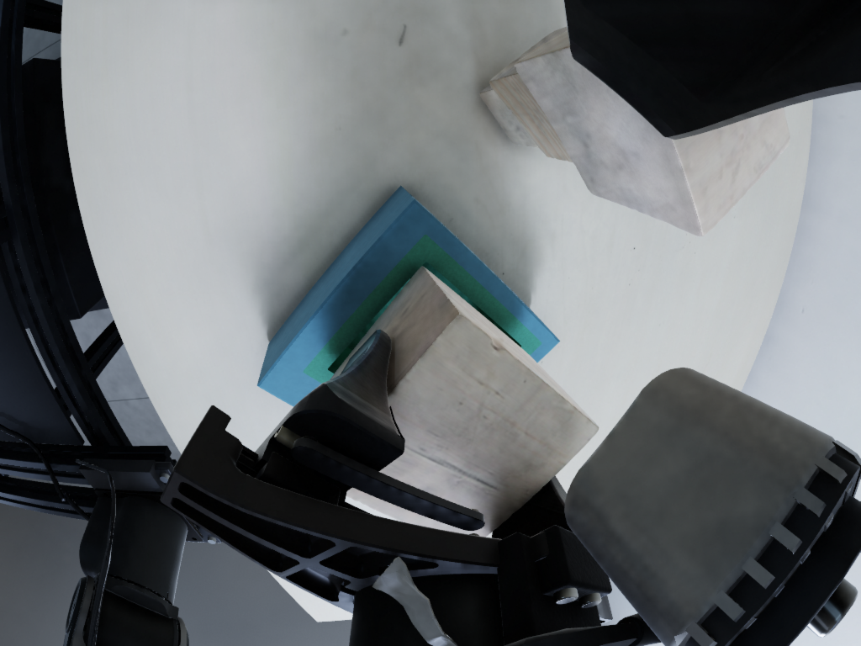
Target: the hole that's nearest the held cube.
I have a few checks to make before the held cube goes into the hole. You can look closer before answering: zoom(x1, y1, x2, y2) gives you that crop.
zoom(220, 160, 650, 590)
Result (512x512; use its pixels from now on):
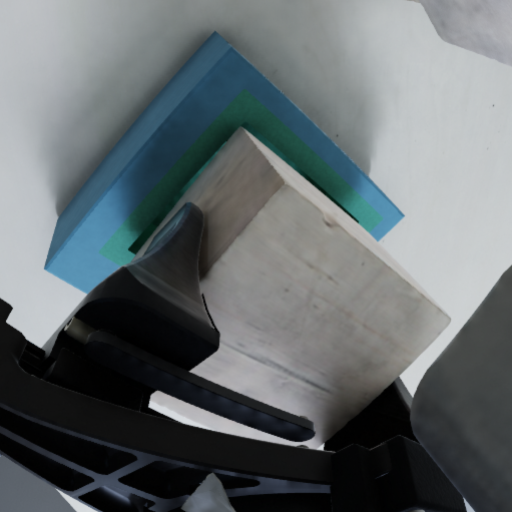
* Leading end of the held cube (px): (251, 246)
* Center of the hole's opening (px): (248, 235)
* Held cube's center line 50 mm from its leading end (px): (274, 305)
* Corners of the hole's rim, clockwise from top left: (245, 120), (359, 221), (250, 321), (127, 249)
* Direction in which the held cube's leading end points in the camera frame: [-0.16, -0.32, 0.93]
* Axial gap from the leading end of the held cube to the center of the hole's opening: 10.0 mm
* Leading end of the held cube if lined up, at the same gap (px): (252, 248)
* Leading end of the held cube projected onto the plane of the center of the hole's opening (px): (247, 234)
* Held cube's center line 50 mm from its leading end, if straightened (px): (280, 323)

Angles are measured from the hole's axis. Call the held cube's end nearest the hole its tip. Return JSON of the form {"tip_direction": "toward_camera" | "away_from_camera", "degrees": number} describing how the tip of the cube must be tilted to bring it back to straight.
{"tip_direction": "toward_camera", "degrees": 10}

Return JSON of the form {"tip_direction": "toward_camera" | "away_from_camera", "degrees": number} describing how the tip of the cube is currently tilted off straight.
{"tip_direction": "away_from_camera", "degrees": 10}

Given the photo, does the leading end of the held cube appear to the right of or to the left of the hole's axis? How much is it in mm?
Left, 0.4 mm

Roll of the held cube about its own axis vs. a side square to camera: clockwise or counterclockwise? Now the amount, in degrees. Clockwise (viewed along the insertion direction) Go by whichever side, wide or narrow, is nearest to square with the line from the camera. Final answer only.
Counterclockwise, 30°

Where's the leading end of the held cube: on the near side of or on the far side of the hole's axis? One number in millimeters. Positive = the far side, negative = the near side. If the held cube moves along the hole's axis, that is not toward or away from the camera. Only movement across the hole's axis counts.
-1.0

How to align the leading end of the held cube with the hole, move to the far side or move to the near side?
Far side

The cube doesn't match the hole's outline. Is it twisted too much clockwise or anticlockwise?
anticlockwise

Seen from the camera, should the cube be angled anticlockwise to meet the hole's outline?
No
